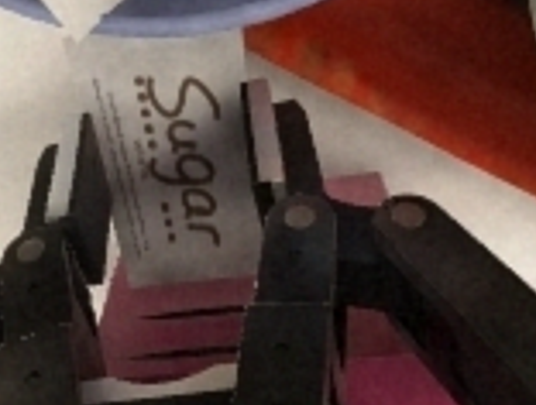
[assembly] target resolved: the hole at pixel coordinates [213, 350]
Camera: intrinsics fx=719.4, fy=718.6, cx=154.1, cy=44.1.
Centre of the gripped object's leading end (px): (196, 280)
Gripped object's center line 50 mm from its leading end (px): (159, 79)
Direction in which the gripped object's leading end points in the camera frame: [0.18, 0.98, 0.11]
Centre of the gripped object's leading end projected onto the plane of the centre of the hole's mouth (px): (198, 291)
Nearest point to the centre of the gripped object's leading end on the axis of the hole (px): (210, 338)
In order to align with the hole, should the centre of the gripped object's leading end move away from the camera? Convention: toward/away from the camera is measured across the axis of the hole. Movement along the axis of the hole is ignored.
No
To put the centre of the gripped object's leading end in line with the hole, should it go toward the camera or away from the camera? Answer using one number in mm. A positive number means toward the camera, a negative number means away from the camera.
+22.8
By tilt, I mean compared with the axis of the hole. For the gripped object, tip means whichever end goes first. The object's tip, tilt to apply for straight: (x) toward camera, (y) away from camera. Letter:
y
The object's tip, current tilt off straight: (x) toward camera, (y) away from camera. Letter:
x
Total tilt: 7 degrees
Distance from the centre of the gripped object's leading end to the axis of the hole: 22.8 mm
